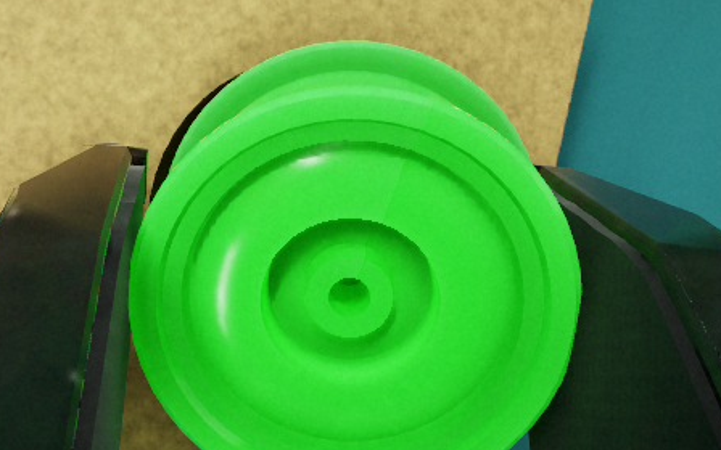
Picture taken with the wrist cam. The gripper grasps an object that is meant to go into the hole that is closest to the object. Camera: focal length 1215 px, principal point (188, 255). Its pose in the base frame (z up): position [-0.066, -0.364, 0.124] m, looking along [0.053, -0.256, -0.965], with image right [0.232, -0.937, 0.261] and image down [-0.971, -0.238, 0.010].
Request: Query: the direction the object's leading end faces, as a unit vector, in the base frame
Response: [0.40, -0.27, -0.88]
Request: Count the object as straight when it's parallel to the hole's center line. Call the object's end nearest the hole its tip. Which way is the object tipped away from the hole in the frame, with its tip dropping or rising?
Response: rising
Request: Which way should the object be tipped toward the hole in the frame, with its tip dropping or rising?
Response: dropping
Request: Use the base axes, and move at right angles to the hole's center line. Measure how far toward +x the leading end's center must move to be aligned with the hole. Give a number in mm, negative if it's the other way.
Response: 0.3
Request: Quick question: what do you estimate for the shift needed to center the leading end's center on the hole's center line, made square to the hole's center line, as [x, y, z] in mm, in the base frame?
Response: [0.3, -1.6, 0.0]
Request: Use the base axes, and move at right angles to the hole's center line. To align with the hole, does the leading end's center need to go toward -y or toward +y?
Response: -y
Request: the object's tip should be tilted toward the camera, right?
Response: yes
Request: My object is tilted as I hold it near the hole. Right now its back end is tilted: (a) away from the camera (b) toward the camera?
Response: b
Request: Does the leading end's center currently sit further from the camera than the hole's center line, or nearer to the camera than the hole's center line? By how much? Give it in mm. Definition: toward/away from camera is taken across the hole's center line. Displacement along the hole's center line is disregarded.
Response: Nearer, 1.6 mm
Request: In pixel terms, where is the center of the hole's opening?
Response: (313, 228)
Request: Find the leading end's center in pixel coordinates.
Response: (347, 226)
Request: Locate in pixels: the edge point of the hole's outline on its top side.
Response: (307, 57)
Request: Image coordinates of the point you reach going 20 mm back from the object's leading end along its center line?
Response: (349, 307)
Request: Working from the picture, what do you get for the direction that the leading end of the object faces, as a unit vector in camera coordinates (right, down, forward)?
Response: [0.12, -0.33, 0.94]
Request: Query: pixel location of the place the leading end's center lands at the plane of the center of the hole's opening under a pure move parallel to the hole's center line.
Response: (298, 227)
